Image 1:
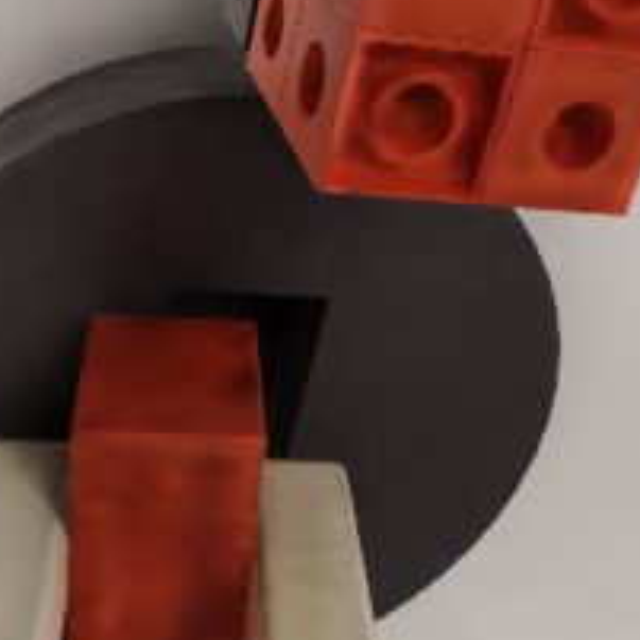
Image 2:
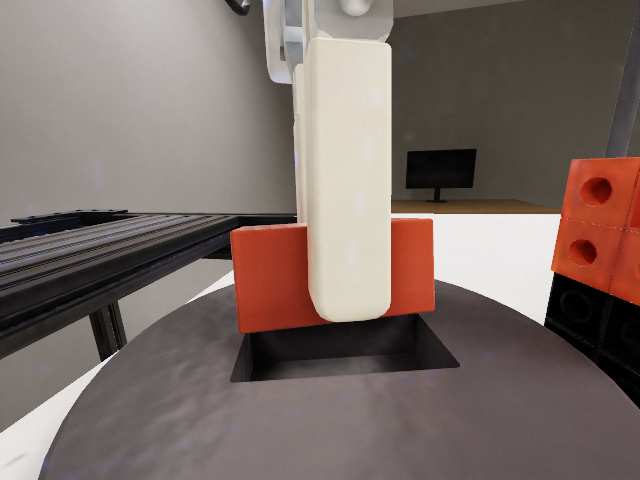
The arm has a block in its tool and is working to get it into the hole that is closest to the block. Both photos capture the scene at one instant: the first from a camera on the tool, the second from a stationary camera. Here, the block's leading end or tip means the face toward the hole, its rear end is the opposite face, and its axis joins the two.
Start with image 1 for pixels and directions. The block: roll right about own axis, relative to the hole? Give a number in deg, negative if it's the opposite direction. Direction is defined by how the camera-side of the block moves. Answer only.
-6
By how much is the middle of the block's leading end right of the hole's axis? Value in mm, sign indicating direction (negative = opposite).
-11.1
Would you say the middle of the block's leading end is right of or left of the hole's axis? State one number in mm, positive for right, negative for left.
-11.1
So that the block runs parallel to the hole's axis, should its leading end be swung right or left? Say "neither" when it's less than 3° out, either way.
left
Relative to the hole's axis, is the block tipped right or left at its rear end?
left
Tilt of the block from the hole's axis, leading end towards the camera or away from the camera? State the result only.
away
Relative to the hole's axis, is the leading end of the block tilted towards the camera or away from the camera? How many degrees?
2° away
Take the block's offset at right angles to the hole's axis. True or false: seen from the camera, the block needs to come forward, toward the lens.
False
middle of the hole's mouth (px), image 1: (220, 430)
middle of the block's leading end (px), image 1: (164, 454)
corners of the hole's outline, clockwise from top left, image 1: (170, 288), (329, 297), (262, 551), (120, 551)
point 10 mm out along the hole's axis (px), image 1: (230, 468)
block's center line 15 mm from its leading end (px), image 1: (161, 518)
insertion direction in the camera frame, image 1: [-0.16, -0.39, 0.91]
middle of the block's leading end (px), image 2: (332, 307)
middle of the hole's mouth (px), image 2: (340, 340)
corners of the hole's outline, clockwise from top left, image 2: (249, 321), (417, 311), (462, 367), (227, 383)
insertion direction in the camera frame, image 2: [0.03, 0.97, 0.25]
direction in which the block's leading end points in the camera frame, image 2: [0.05, 0.99, 0.10]
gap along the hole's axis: 5.6 mm
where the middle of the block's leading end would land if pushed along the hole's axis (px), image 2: (332, 321)
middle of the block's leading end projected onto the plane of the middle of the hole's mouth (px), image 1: (160, 432)
